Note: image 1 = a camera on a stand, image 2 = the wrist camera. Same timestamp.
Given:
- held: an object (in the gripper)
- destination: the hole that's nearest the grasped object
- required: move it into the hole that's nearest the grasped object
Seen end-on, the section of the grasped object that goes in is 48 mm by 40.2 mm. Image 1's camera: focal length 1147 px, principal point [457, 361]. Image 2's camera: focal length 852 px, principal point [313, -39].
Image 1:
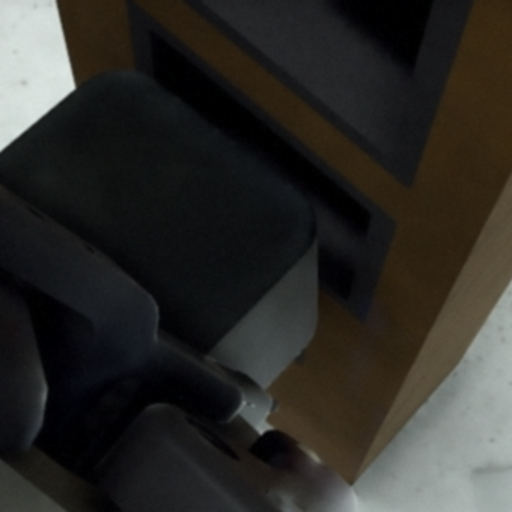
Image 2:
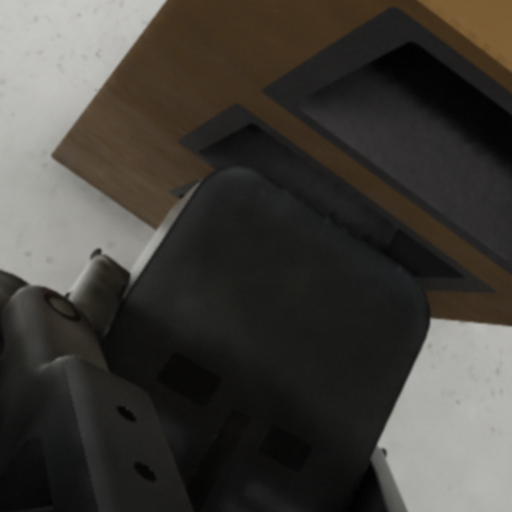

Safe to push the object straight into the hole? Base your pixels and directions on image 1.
Not yet. Turn the object 5 degrees clockwise, as seen from its back end. Then slide it straight in.
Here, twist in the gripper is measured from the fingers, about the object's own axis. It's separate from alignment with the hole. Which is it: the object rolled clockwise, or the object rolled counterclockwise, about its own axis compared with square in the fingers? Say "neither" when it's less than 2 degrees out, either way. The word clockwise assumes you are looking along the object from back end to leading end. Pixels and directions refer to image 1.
neither
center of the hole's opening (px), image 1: [256, 176]
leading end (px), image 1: [237, 193]
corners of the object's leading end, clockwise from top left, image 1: [139, 61], [323, 205], [320, 306], [167, 183]
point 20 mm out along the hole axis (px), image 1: [179, 250]
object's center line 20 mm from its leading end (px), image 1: [158, 268]
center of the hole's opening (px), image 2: [320, 209]
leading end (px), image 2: [307, 231]
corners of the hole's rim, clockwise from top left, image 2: [196, 151], [252, 122], [467, 278], [372, 276]
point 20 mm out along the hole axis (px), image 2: [268, 300]
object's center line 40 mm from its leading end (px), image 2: [193, 432]
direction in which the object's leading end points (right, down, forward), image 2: [0.50, -0.73, 0.47]
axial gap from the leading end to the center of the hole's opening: 5.1 mm
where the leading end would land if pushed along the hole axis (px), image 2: [320, 208]
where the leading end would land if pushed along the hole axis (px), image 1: [256, 174]
